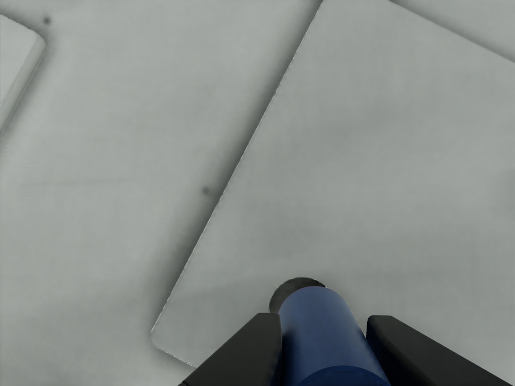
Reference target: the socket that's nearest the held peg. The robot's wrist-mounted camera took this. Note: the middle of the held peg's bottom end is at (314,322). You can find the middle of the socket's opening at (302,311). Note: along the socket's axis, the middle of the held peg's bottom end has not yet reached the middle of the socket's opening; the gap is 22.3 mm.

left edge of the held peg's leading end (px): (276,322)
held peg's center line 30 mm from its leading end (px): (330,372)
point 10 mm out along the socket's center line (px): (304,317)
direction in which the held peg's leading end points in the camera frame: [0.01, -0.06, 1.00]
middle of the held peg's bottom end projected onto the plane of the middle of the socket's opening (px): (307,308)
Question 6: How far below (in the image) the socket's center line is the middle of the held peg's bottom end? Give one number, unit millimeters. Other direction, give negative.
-0.8
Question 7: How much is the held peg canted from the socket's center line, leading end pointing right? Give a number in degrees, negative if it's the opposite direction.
-0.9
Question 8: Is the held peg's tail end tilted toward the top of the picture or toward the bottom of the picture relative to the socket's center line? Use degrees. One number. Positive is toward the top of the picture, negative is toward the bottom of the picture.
-6.3
